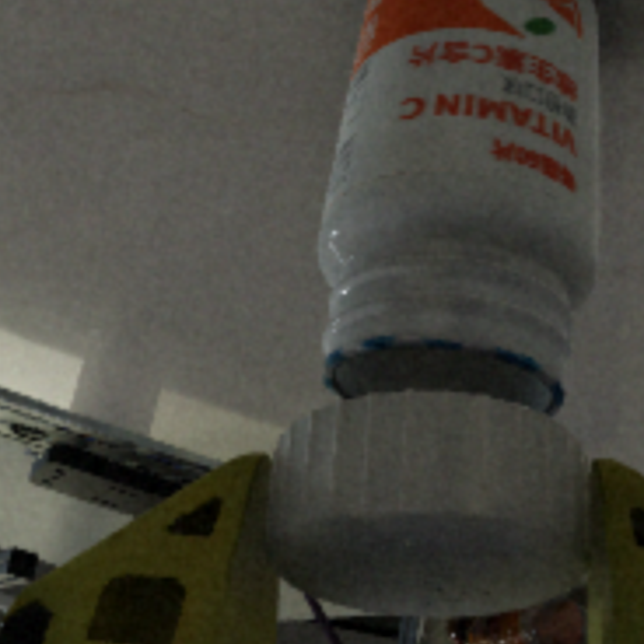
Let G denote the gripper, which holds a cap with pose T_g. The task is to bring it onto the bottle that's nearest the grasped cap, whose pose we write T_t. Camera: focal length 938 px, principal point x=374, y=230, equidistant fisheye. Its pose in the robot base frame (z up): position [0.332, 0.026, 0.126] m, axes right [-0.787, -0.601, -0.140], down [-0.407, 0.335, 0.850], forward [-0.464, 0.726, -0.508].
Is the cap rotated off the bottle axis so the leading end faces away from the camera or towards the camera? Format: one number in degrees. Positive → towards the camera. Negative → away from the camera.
-9
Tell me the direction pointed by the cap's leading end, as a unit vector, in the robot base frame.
[-0.04, 0.17, -0.98]
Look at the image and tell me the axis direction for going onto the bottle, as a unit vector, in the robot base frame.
[0.00, 0.00, -1.00]
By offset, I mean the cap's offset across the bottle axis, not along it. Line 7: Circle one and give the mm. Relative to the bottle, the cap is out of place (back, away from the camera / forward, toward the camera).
Forward, toward the camera, 6 mm
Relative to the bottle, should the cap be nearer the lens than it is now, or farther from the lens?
Farther
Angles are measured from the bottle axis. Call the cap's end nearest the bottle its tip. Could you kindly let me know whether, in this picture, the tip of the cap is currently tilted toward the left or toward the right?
The tip is tilted toward the left.
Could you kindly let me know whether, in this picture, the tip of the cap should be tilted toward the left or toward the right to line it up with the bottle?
The tip should be tilted toward the right.
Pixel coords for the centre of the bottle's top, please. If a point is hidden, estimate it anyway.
x=442, y=394
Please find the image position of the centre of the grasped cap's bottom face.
x=430, y=467
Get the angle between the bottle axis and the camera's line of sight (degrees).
69 degrees
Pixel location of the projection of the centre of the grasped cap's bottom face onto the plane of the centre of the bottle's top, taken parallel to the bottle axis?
x=441, y=379
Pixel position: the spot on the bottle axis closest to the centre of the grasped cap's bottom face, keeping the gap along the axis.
x=432, y=480
